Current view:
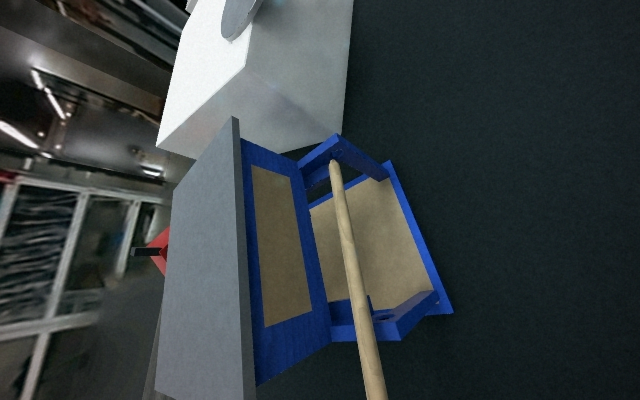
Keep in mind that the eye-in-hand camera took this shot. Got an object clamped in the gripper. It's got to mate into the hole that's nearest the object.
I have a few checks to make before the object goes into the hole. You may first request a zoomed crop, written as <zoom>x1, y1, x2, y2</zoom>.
<zoom>280, 110, 380, 210</zoom>
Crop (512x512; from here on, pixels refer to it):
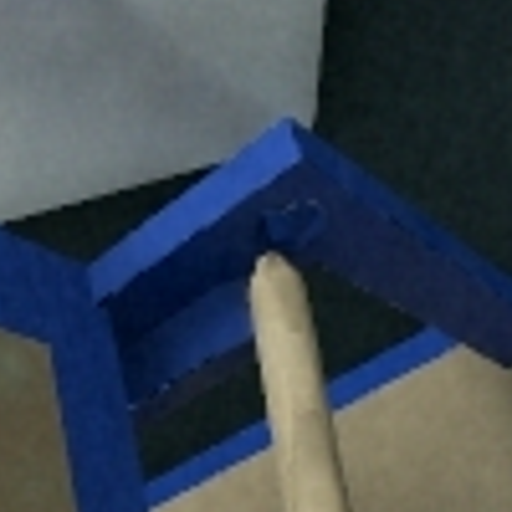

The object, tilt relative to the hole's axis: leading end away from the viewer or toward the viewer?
away

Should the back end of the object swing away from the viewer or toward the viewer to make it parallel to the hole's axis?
away

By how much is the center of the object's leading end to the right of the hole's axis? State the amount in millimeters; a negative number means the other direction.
-4

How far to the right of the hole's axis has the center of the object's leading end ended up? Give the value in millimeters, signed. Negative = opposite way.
-4

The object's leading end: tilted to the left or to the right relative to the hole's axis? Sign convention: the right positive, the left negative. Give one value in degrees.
4

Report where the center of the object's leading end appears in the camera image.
[270, 259]

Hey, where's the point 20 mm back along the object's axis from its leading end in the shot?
[289, 360]

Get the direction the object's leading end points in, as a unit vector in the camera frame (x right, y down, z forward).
[-0.10, -0.83, 0.55]

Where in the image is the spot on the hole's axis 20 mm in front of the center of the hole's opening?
[322, 338]

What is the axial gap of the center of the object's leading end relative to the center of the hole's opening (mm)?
3

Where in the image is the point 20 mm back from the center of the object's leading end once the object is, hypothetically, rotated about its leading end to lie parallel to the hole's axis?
[303, 372]

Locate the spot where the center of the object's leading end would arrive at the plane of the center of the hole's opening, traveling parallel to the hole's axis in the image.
[265, 243]
